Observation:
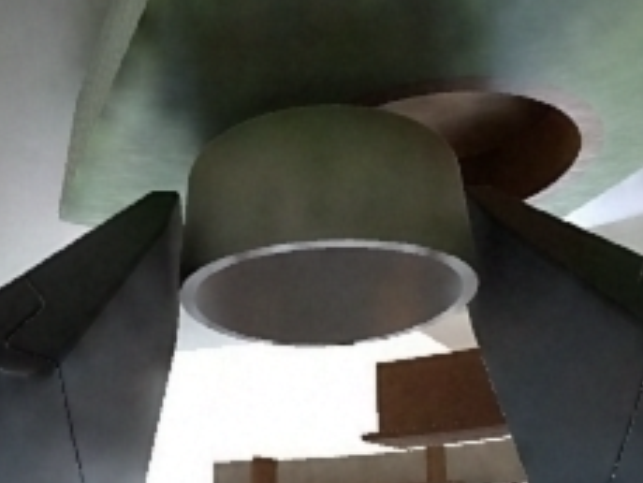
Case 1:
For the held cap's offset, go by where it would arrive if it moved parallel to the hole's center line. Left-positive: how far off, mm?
17 mm
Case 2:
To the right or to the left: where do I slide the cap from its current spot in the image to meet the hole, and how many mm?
To the right, 17 mm
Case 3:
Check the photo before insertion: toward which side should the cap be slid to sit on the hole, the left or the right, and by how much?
The right, 17 mm
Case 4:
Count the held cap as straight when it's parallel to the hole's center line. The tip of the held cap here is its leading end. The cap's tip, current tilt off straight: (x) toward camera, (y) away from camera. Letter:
y
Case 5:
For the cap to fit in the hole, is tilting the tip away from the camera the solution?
No
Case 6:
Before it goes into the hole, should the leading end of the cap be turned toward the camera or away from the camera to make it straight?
toward
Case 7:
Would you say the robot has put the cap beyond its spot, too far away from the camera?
No
